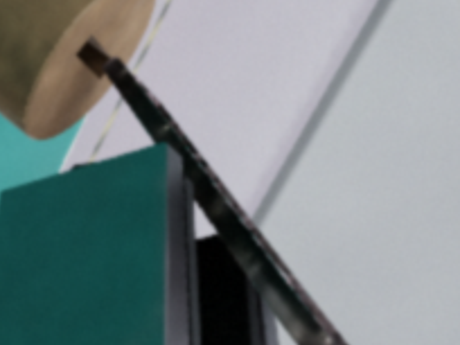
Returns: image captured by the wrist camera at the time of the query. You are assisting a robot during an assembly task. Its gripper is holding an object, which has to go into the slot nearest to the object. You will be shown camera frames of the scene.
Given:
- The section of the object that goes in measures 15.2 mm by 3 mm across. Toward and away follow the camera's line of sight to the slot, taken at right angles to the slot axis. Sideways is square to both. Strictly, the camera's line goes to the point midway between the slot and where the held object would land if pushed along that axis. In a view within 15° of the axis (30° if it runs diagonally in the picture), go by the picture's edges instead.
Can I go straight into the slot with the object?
Not yet. Tilt the object's back end 12° toward the top of the picture and 29° further from the camera, pivoting on its leading end. Then guide it straight in.

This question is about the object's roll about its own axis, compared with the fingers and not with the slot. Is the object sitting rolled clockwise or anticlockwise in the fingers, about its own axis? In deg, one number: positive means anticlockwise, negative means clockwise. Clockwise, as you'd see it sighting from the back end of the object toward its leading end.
-1
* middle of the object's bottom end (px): (132, 86)
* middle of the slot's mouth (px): (96, 58)
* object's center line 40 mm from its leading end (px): (281, 287)
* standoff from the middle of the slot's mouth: 7.6 mm
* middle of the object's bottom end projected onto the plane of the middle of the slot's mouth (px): (94, 58)
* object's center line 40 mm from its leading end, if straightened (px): (360, 252)
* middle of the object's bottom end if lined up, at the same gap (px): (133, 85)
